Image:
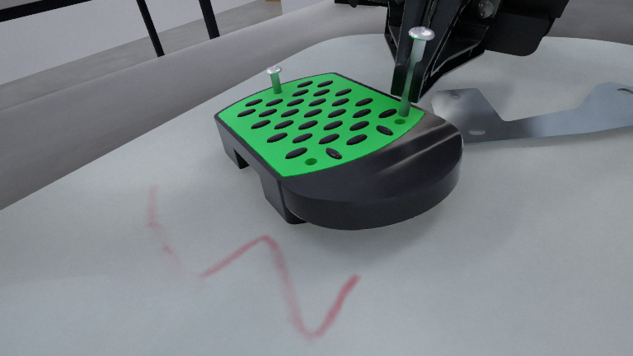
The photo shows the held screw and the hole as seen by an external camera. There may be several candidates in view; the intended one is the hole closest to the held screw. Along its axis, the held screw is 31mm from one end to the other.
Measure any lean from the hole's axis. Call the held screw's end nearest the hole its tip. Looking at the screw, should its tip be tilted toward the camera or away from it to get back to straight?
toward
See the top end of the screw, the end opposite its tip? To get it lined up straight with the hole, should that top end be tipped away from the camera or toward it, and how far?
Away from the camera, 7 degrees.
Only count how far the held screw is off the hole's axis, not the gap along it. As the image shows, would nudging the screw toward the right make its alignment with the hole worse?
Yes
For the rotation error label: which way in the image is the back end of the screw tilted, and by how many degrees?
Right, 11°
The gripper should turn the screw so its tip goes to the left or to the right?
So the tip goes to the right.
